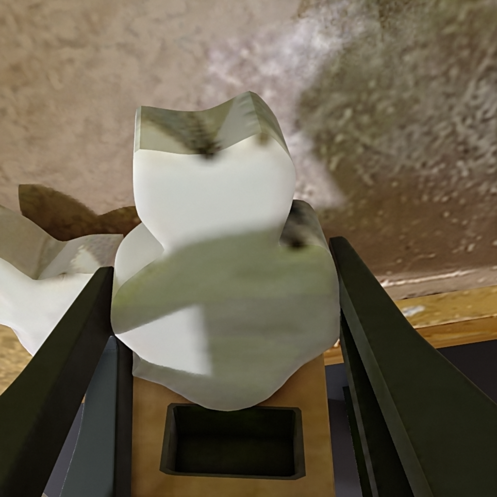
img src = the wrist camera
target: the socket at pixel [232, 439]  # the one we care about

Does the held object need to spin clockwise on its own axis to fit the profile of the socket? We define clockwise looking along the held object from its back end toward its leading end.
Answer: yes
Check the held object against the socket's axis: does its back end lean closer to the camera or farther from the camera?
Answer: closer
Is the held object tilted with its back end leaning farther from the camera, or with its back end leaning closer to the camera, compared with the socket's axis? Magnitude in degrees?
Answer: 4° closer
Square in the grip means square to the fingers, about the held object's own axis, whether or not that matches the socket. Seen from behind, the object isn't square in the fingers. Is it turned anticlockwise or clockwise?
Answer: anticlockwise
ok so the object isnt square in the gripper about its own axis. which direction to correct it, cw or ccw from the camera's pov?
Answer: cw
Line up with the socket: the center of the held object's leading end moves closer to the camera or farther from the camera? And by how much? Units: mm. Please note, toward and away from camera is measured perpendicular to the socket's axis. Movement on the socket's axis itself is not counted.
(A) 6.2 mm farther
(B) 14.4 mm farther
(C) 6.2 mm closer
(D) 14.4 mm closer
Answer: D
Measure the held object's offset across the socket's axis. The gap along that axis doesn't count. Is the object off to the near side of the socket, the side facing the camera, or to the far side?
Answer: far
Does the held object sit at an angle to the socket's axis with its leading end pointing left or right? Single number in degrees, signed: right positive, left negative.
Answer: 0
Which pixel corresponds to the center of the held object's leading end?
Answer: (229, 387)
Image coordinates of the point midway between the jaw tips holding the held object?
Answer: (224, 267)
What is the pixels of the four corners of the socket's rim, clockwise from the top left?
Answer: (173, 405), (297, 410), (299, 477), (161, 471)
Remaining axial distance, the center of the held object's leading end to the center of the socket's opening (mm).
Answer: 0.9 mm
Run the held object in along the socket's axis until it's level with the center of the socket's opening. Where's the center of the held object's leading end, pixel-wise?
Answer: (229, 389)
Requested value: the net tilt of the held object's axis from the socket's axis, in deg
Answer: 4
